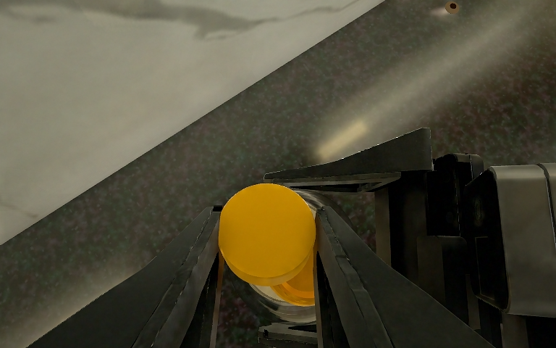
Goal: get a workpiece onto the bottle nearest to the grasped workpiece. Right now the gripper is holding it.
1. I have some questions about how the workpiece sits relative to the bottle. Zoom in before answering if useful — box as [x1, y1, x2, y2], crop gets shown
[170, 118, 400, 348]
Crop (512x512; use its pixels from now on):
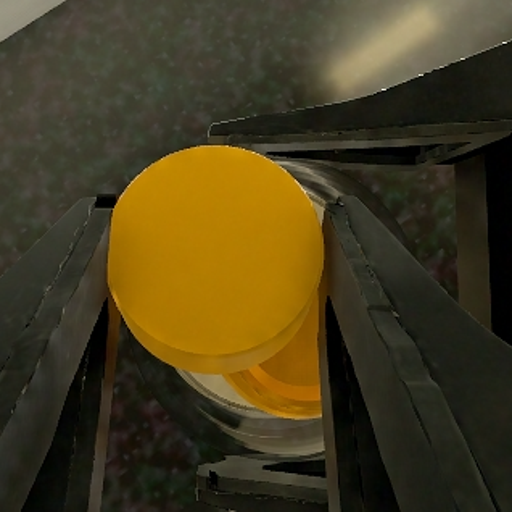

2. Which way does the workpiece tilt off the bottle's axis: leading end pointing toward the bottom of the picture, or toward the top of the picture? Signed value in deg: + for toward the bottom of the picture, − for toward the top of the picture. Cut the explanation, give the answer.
15

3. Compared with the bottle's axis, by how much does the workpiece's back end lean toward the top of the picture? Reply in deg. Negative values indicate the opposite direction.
15

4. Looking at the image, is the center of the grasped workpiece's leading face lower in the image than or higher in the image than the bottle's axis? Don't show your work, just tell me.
higher

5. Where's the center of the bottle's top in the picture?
[307, 323]

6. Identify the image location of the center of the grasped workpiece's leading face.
[215, 269]

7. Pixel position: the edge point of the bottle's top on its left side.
[223, 323]

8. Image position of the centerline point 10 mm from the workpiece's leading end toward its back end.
[214, 248]

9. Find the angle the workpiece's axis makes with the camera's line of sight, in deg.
15

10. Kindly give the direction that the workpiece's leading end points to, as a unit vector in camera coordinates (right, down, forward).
[-0.02, 0.45, 0.89]

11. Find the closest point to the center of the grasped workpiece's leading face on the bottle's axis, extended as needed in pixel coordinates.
[311, 325]

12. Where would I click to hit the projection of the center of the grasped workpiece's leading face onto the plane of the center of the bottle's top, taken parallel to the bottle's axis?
[215, 269]

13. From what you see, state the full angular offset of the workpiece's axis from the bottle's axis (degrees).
15
